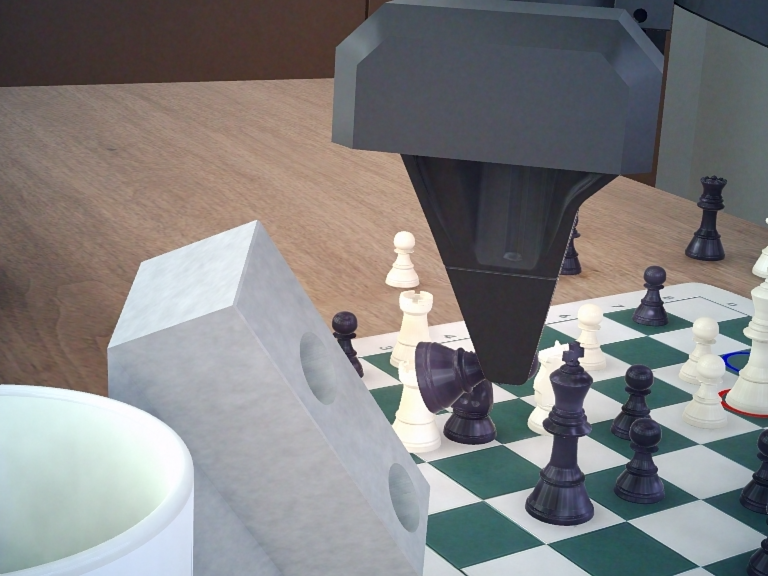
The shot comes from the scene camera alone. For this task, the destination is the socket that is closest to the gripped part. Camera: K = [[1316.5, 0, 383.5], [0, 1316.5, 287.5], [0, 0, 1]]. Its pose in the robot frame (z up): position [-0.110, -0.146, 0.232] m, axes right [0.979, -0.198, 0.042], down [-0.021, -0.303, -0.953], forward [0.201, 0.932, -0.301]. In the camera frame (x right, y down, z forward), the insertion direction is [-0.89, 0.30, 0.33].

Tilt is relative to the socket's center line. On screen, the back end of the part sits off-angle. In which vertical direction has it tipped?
Down
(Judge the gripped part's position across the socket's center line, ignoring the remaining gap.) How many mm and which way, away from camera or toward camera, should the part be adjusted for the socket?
8 mm toward the camera.
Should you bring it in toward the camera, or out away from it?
In toward the camera
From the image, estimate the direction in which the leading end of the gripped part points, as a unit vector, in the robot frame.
[-0.85, 0.40, -0.33]
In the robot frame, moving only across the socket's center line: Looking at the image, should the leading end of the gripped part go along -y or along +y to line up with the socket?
-y
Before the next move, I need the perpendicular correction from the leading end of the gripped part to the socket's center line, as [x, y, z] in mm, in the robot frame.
[-7.1, -2.1, 11.7]
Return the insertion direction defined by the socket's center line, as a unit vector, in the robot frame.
[-0.81, 0.40, -0.42]
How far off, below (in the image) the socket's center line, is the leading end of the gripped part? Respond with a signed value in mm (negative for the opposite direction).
11
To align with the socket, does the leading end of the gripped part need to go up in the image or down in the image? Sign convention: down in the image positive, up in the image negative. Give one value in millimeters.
-11
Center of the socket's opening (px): (318, 368)
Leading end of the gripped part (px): (426, 377)
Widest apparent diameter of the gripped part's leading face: 74 px
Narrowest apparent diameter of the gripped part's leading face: 21 px
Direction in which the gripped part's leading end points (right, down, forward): [-0.93, 0.21, 0.30]
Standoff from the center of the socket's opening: 26 mm
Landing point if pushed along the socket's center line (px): (341, 403)
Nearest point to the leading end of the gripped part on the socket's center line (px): (405, 340)
